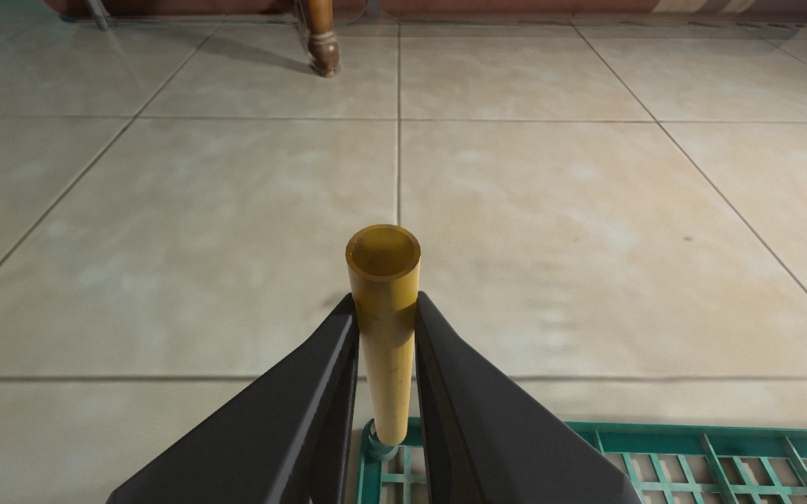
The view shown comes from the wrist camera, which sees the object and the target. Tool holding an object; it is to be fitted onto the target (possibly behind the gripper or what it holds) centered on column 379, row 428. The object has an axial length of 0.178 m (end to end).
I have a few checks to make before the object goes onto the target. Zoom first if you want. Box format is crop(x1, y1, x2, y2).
crop(330, 390, 430, 490)
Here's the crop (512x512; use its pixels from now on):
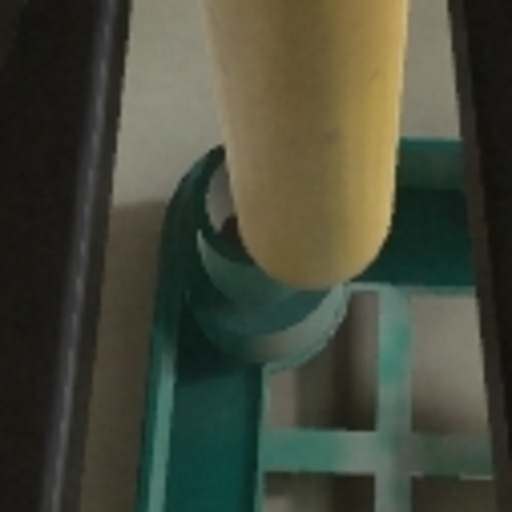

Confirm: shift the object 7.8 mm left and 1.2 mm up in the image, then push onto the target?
Yes. It's already straight, so go ahead.

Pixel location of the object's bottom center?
(314,203)

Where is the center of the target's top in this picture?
(253,198)

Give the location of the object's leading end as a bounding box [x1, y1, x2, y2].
[236, 121, 391, 289]

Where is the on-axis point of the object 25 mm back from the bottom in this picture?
(311,146)

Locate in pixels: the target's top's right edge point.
(315,198)

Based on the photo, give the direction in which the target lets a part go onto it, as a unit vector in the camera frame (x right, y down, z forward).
[-0.01, 0.64, 0.77]

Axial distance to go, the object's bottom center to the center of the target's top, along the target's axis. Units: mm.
Hard to tell when looking along the axis: about 0 to 20 mm. A look from the side would settle it.

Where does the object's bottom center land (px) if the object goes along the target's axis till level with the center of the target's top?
(314,208)

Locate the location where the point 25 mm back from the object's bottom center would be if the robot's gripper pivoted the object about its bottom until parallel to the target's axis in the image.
(311,147)
